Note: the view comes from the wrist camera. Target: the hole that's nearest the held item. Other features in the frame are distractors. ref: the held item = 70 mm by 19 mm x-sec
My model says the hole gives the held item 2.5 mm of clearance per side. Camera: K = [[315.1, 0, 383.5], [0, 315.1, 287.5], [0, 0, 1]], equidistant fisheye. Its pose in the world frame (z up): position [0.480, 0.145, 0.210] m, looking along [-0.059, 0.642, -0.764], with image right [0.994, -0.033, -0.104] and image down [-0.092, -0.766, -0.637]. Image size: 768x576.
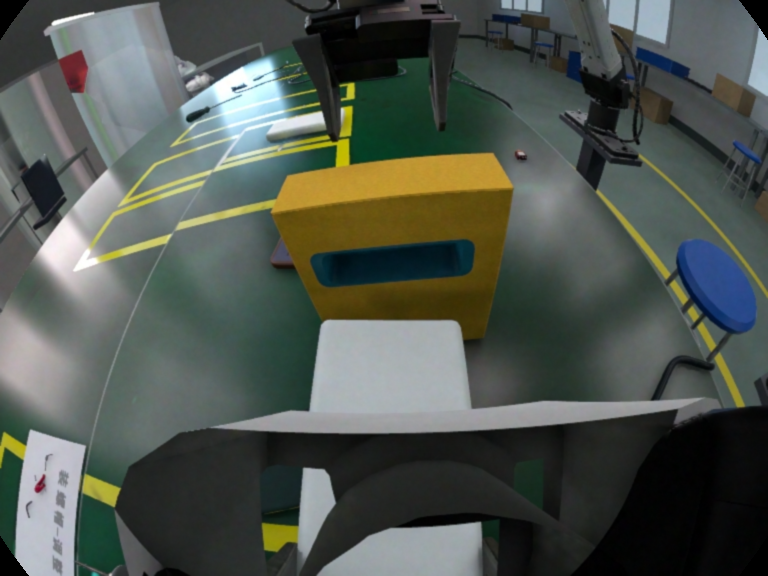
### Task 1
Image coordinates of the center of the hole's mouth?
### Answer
x=392, y=264
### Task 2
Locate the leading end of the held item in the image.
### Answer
x=390, y=327
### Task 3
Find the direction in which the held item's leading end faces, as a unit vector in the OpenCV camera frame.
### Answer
[0.01, -0.76, 0.65]
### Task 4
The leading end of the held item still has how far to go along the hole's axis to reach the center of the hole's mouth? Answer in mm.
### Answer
29 mm
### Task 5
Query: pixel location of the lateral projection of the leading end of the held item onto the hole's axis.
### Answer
x=393, y=309
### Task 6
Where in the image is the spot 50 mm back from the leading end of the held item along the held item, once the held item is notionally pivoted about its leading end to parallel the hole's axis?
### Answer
x=392, y=422
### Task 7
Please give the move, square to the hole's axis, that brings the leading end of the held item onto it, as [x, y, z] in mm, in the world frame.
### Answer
[2.9, -0.1, 15.0]
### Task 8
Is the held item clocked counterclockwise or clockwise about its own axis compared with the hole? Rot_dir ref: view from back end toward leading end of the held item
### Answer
clockwise
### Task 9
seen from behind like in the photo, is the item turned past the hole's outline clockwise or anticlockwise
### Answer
clockwise
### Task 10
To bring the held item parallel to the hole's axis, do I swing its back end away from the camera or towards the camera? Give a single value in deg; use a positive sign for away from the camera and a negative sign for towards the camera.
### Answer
1
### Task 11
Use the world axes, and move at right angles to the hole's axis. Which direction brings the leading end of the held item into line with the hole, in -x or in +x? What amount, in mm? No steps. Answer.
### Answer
+x, 3 mm
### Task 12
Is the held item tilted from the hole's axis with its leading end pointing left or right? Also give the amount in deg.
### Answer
right, 1°
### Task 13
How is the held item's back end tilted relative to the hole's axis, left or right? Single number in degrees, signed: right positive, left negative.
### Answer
-1
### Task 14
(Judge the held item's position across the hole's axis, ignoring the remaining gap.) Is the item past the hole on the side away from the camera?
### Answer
Yes
